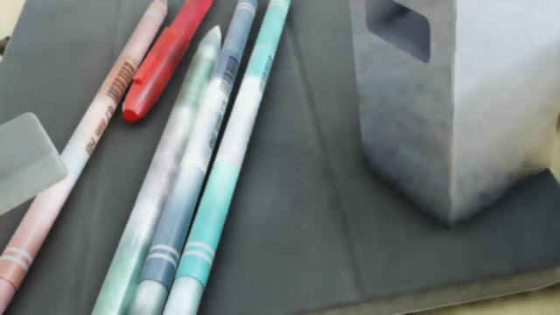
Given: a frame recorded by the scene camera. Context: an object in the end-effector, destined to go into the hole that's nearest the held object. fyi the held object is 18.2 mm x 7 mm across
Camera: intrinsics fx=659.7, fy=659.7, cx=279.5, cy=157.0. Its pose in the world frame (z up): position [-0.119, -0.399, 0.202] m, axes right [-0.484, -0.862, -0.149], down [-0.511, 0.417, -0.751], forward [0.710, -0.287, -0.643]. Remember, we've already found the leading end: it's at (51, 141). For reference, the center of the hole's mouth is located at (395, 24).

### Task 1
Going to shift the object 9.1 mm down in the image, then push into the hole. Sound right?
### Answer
Not yet. Swing the object's rear end 3° up in the image and 3° closer to the camera, pivoting on its leading end. Then make that move, and slide it straight in.
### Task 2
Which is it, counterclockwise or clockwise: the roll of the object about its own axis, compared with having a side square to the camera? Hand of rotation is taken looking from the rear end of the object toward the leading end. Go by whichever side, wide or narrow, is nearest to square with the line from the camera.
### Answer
Clockwise
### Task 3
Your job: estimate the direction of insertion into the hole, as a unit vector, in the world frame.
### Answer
[0.06, -1.00, 0.00]
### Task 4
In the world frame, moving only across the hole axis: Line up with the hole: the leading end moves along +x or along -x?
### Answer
-x
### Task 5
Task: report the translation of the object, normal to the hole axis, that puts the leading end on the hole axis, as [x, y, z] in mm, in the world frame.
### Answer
[-4.2, -0.2, -8.2]
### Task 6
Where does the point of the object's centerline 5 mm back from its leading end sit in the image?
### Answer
(27, 154)
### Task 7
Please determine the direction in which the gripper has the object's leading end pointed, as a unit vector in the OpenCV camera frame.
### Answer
[0.82, -0.50, 0.27]
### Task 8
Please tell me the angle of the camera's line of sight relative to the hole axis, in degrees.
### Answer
57
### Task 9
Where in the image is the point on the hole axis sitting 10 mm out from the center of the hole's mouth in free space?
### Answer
(362, 41)
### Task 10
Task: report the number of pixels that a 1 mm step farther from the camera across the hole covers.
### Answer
2.4
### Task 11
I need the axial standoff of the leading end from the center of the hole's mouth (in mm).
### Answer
81.7
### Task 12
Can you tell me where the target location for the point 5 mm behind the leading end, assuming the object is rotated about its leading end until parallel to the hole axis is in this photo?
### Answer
(26, 153)
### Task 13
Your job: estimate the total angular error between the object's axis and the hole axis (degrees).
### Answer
5
